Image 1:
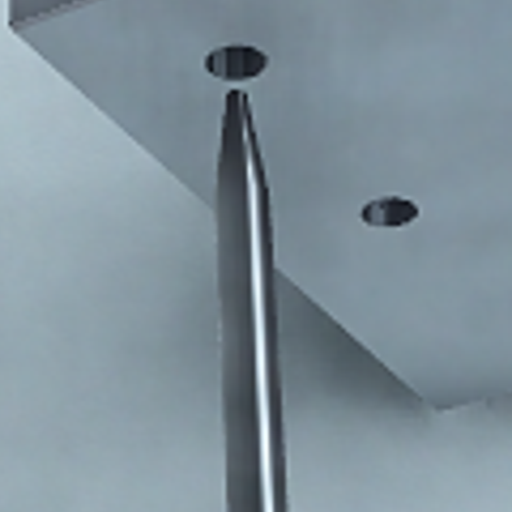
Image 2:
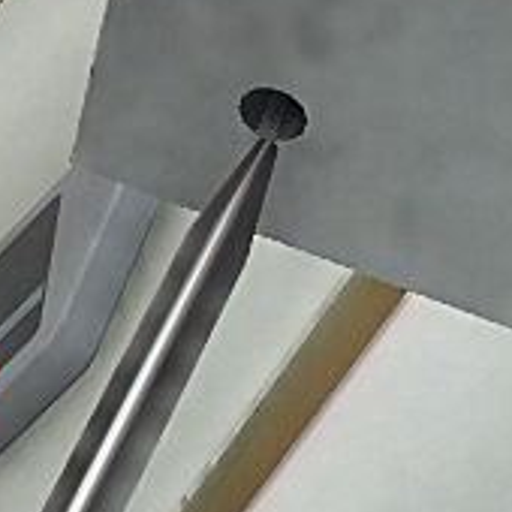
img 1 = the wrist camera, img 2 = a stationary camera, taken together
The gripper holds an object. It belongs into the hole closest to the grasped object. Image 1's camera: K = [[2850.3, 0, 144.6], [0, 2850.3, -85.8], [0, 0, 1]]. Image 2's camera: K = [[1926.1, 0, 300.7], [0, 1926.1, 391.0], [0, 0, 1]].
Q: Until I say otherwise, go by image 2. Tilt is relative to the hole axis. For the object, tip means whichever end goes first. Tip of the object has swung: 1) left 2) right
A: 2
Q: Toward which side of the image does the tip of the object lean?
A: Right
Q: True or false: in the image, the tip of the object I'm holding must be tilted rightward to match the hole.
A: False
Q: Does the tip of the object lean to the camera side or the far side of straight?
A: It leans to the far side, by 2.7°.
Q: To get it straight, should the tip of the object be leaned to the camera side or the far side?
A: Lean it 2.7° to the camera side.
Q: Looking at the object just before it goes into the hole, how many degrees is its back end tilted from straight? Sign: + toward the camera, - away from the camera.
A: +2.7°
